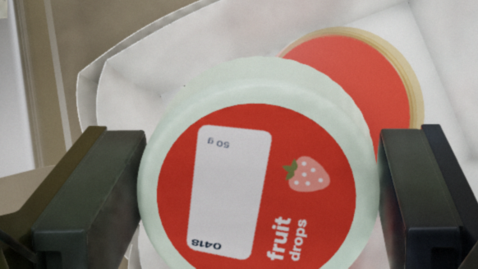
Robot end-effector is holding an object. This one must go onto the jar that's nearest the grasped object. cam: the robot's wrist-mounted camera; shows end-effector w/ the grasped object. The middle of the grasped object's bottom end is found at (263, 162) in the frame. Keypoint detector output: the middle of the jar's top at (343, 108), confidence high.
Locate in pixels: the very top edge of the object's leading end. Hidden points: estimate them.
(261, 55)

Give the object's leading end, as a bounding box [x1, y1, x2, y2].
[152, 55, 373, 262]

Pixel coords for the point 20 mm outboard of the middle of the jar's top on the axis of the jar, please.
(354, 104)

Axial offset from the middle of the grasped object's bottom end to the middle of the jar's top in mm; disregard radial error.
Unclear when looking along the axis: probably 12 to 32 mm. A look from the side would help.

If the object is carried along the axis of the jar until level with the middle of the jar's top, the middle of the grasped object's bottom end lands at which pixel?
(261, 160)

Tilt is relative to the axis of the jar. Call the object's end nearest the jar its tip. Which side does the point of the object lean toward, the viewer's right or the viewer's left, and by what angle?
The viewer's right, 5°

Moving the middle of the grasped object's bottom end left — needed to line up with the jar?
No

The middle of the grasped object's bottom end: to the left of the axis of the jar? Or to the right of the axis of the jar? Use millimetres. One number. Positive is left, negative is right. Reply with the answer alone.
22.8

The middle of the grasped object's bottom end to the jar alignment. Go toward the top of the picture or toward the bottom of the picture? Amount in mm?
Up, 14.2 mm

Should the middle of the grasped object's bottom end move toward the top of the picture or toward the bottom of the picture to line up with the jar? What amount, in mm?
Up, 14.2 mm

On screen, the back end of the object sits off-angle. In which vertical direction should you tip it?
Up

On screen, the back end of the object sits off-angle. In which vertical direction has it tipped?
Down
